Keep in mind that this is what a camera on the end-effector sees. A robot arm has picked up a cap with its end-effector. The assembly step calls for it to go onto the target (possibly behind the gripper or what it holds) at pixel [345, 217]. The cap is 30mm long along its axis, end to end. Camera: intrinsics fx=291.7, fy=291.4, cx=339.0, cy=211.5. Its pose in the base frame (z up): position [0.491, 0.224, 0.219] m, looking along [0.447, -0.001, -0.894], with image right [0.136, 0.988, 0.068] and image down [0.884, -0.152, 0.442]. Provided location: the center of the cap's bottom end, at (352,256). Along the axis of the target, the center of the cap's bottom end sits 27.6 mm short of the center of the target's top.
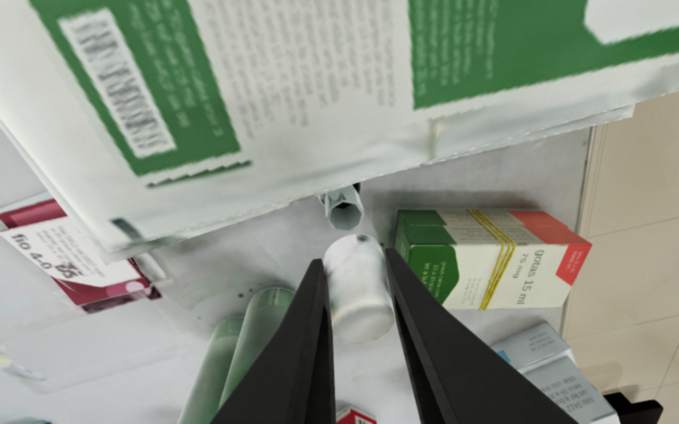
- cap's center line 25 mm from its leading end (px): (361,313)
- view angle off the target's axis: 28°
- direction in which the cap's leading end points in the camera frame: [-0.07, -0.53, 0.84]
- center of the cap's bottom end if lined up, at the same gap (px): (352,251)
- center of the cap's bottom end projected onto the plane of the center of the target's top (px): (345,221)
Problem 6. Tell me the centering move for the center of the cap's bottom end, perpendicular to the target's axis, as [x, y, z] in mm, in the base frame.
[-2.0, 0.1, 0.0]
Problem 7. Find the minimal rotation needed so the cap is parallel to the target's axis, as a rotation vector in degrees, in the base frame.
[-1, -6, 0]
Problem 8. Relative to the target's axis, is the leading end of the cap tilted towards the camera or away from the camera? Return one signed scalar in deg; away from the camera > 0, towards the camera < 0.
-6
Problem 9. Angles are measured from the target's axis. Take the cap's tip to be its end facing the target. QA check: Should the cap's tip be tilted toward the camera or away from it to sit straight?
The tip should be tilted 6° away from the camera.
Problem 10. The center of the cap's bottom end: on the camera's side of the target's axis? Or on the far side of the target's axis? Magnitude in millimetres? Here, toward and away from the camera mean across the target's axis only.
far side, 2.0 mm
